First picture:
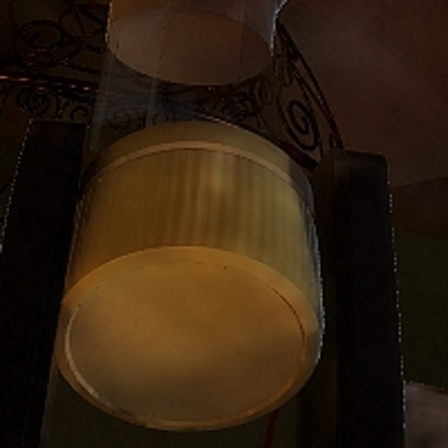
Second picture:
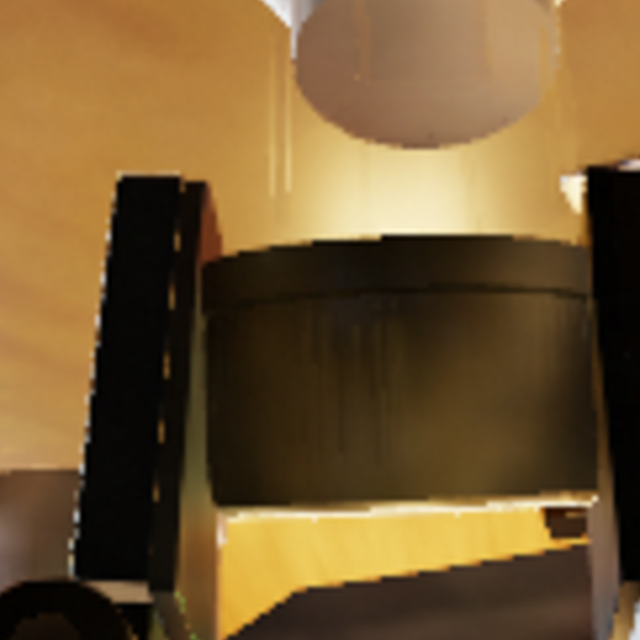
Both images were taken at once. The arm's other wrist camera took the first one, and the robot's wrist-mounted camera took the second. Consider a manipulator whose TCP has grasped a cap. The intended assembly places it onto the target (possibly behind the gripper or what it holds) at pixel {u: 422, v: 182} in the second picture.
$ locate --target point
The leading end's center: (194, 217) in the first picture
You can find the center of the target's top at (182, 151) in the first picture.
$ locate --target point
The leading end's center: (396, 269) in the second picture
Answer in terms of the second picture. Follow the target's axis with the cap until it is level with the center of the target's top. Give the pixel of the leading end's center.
(392, 184)
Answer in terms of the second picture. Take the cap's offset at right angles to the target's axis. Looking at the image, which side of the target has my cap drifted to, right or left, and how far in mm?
Left, 3 mm
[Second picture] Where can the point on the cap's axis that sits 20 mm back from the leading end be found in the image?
(408, 510)
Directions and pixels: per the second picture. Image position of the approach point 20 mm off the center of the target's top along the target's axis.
(435, 378)
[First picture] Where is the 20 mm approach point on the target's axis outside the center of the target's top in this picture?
(164, 301)
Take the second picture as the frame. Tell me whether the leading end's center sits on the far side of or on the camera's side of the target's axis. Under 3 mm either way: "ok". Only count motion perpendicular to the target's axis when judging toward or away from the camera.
ok
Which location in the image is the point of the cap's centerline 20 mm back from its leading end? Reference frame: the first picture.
(186, 350)
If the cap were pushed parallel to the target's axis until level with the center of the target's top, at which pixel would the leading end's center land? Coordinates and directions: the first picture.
(201, 153)
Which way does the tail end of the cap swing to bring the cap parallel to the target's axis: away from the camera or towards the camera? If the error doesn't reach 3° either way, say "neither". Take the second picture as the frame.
Towards
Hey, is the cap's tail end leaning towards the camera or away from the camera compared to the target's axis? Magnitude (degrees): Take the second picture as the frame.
Away, 27°
